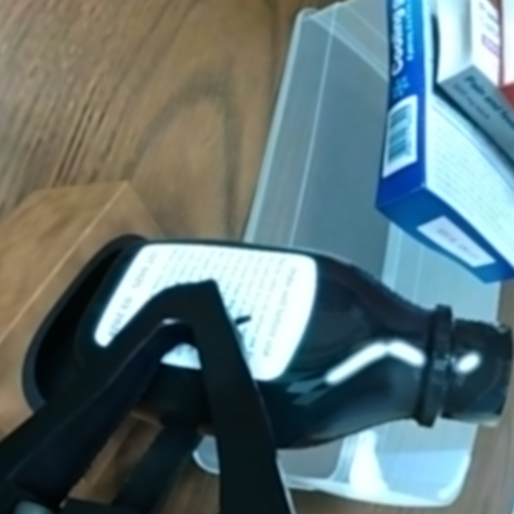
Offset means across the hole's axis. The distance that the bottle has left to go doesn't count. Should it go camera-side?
No.
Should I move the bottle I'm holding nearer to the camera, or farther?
I should move it farther.
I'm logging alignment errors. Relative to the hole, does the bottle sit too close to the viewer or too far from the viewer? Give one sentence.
It sits too close to the viewer.
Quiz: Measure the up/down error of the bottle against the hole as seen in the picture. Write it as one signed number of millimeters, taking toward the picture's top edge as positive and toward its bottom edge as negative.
+5.1 mm
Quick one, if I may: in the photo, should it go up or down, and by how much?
Down, 5.1 mm
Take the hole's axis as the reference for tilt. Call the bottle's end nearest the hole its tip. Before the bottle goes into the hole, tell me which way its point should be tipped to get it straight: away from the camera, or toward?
Away
